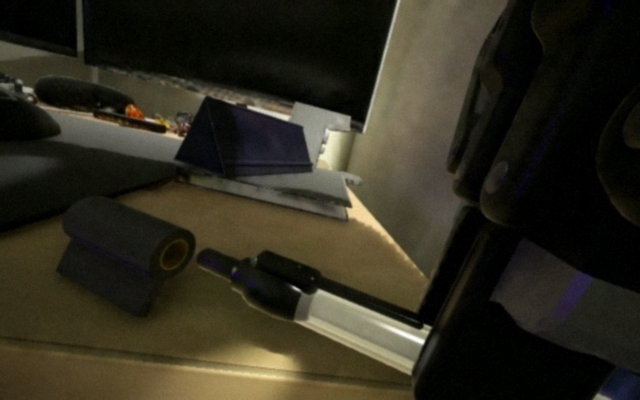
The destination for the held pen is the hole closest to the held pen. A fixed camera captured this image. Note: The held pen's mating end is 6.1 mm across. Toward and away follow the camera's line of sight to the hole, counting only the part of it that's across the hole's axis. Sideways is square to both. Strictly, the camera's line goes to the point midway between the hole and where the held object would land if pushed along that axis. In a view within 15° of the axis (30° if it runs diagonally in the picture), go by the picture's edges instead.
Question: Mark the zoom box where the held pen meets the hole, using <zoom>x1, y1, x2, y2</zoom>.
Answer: <zoom>140, 170, 300, 330</zoom>
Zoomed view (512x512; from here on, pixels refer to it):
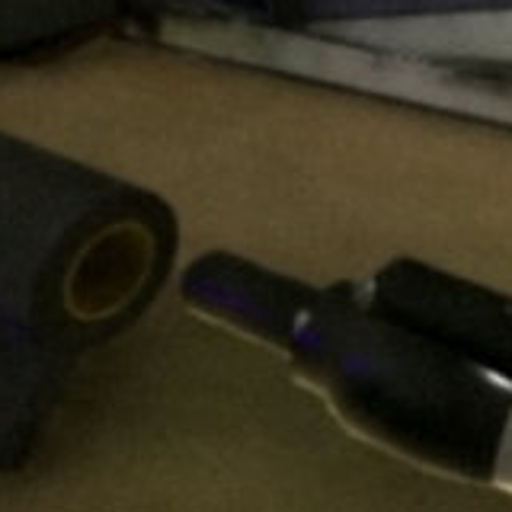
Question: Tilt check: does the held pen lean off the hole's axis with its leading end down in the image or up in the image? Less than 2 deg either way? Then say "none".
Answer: none
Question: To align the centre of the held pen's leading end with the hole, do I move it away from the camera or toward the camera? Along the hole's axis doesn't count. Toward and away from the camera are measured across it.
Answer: toward
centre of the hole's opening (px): (111, 270)
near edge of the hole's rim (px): (80, 258)
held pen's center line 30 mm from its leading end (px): (492, 403)
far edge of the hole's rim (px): (139, 281)
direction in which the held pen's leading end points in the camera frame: [-0.92, -0.28, 0.27]
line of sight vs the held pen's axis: 55 deg
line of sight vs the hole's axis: 50 deg
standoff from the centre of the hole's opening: 8 mm
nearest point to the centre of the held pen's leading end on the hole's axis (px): (176, 299)
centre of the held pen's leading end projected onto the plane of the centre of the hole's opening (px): (133, 247)
